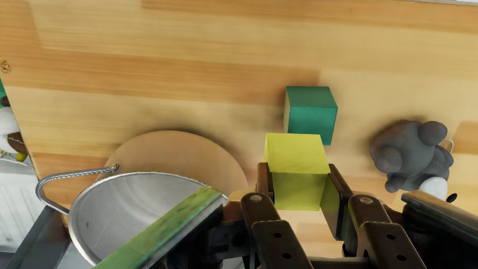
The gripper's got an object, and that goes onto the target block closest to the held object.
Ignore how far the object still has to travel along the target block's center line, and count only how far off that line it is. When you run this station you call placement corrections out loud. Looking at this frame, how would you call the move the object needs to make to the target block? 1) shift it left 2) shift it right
2
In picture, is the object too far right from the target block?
No
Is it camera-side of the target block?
Yes.
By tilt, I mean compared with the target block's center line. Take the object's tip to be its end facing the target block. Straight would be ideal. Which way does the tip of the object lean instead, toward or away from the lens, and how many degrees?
Toward the lens, 6°
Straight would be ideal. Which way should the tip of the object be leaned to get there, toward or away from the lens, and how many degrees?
Away from the lens, 6°
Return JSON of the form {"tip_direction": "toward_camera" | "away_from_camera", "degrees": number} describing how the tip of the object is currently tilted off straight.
{"tip_direction": "toward_camera", "degrees": 6}
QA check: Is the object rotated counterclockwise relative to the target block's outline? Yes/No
No
